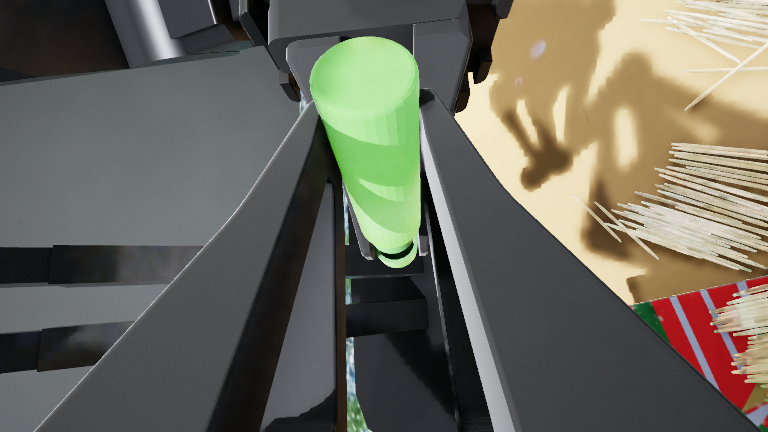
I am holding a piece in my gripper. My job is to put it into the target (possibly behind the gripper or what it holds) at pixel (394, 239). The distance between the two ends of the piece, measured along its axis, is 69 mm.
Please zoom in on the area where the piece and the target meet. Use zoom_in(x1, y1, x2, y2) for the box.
zoom_in(270, 110, 460, 300)
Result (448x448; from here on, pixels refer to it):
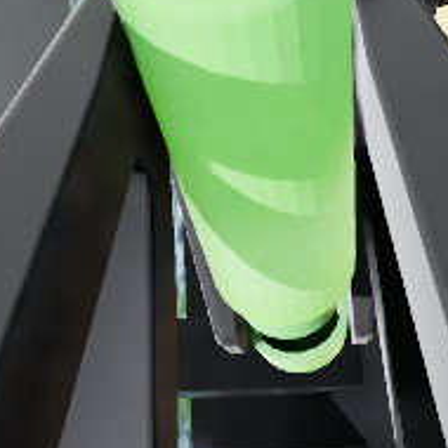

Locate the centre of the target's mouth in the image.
(293, 306)

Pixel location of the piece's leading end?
(288, 290)

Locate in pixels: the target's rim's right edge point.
(341, 305)

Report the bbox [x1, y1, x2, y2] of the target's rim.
[248, 261, 340, 352]

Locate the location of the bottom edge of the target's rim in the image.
(294, 353)

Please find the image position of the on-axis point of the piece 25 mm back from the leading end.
(272, 204)

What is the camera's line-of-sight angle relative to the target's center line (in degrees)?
9.3

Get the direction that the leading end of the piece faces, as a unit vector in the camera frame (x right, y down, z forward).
[0.09, 0.44, 0.89]

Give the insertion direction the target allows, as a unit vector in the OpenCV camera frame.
[0.07, 0.22, 0.97]

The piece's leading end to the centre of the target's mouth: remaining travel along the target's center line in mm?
Can't tell exactly from nearly end-on: probably 17 to 33 mm. A side view would help.

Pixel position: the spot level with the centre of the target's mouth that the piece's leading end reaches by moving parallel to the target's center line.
(295, 316)

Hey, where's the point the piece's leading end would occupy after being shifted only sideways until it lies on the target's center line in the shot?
(286, 278)

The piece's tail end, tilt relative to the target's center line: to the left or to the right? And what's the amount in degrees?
1.4° left

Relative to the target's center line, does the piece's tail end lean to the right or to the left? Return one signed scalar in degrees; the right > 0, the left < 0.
-1.4

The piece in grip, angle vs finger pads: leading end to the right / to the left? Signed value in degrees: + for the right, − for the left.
-0.1

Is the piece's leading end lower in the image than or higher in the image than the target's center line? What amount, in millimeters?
2 mm lower

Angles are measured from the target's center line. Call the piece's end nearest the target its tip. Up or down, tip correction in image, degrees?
Up 13.7°

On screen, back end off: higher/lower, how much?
Higher, 13.7°
